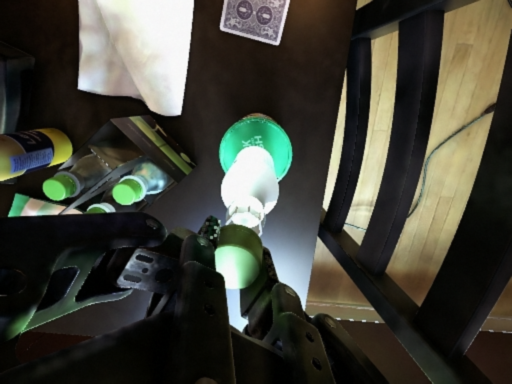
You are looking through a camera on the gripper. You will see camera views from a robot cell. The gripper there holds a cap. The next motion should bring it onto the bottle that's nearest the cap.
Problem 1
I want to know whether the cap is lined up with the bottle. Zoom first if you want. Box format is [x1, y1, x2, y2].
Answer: [200, 190, 300, 290]
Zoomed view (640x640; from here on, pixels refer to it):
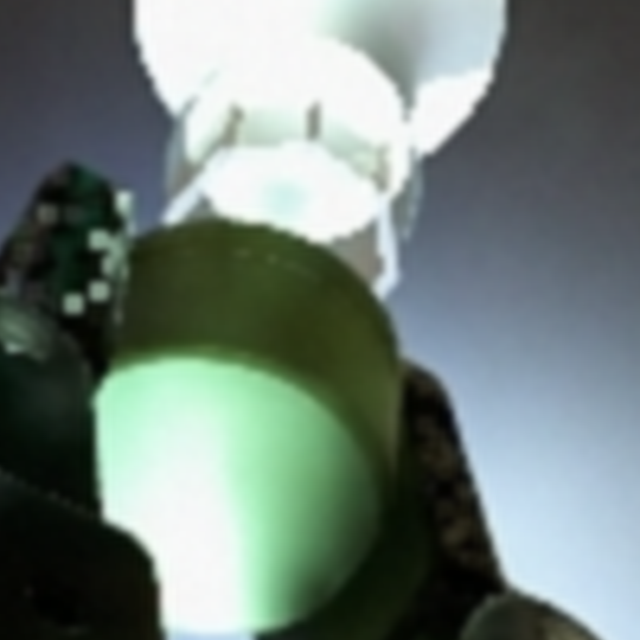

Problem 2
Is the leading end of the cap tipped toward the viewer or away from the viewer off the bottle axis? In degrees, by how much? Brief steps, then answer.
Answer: If it were straight, the cap would be seen about 32° from end-on
It's seen about 37° from end-on
Its rear end leans 37 - 32 = 5° away from the viewer, so its leading end points toward the viewer
=> 5 degrees toward

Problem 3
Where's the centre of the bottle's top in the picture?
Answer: [281, 248]

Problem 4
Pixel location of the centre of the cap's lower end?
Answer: [230, 364]

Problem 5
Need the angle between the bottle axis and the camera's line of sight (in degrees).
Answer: 28

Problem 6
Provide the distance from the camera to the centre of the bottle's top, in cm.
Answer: 15.2 cm

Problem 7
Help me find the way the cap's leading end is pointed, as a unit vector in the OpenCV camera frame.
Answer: [0.05, -0.42, 0.91]

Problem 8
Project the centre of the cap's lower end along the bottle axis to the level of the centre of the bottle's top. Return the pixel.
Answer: [254, 244]

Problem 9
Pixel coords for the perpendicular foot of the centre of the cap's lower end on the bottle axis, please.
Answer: [261, 369]
